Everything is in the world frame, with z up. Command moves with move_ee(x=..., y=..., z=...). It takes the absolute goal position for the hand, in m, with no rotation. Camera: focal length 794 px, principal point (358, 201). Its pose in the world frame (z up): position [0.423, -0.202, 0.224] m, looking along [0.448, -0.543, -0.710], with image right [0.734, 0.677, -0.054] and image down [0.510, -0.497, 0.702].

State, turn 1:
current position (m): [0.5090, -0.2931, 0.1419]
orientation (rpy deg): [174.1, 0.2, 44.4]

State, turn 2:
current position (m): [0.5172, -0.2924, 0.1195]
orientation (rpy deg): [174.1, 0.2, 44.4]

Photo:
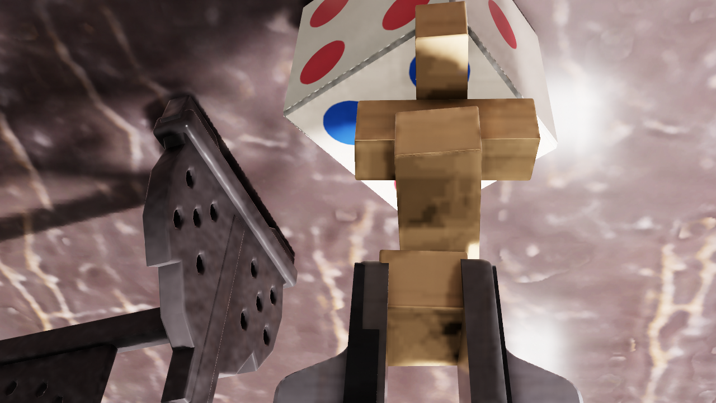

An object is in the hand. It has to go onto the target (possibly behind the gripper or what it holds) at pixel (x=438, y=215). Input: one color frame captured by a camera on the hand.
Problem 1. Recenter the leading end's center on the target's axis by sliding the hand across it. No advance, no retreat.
move_ee(x=0.5155, y=-0.2864, z=0.1195)
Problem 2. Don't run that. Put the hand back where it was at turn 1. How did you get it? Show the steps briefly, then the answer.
Now at [0.5172, -0.2924, 0.1195]
Move by [-0.0082, -0.0007, 0.0224]
x: 0.5172 - 0.0082 = 0.5090
y: -0.2924 - 0.0007 = -0.2931
z: 0.1195 + 0.0224 = 0.1419
Final answer: move_ee(x=0.5090, y=-0.2931, z=0.1419)
